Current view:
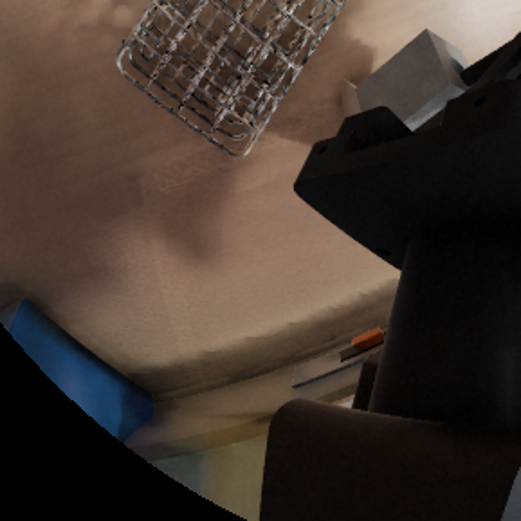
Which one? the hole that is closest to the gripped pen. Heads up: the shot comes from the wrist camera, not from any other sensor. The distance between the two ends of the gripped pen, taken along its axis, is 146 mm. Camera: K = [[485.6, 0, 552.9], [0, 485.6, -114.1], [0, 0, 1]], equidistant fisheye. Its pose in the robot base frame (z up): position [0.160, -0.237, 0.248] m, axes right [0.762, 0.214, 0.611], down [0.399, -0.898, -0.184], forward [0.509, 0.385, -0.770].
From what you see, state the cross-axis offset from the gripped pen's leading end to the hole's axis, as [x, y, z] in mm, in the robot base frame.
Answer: [0.7, 4.9, -7.8]
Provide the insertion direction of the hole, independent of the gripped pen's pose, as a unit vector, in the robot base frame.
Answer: [-0.35, -0.78, -0.52]
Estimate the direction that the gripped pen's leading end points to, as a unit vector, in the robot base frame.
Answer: [-0.45, -0.69, -0.56]
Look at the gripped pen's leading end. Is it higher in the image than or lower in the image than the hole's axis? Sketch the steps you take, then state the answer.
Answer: Leading end at (464, 79), hole at (458, 68)
Gap along the axis ≈ 1.0 mm
Pushed straight in, it lands at (462, 81)
Its miss has a component of 13.0 px down in the image
Scale that way ≈ 2.36 px/mm
Offset = 13.0 / 2.36 = 5.5 mm
Answer: Lower
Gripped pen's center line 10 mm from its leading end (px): (484, 68)
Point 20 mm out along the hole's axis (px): (492, 39)
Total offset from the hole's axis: 9.2 mm
